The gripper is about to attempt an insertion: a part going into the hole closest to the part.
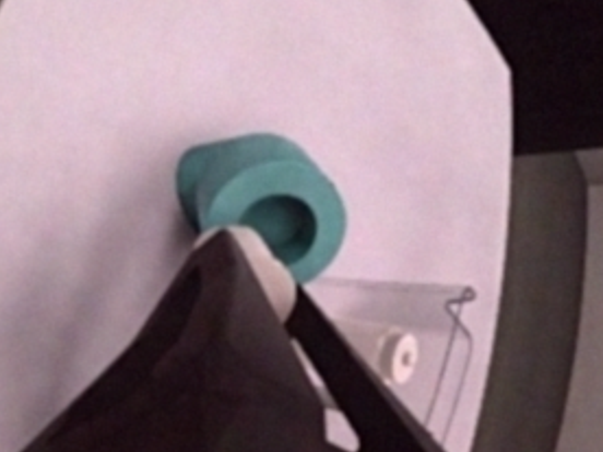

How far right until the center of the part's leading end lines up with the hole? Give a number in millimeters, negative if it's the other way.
17.3
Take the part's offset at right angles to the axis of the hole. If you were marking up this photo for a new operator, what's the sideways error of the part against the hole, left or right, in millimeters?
Left, 17.3 mm
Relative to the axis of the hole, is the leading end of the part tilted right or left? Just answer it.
left
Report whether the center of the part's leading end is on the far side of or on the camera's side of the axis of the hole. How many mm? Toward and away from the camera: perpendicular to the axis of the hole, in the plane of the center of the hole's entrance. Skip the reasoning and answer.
far side, 1.6 mm
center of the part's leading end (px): (228, 259)
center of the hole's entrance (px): (277, 232)
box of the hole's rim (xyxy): [235, 193, 317, 269]
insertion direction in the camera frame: [-0.09, -0.37, 0.92]
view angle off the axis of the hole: 30 deg
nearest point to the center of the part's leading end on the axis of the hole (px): (279, 237)
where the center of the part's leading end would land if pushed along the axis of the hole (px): (226, 254)
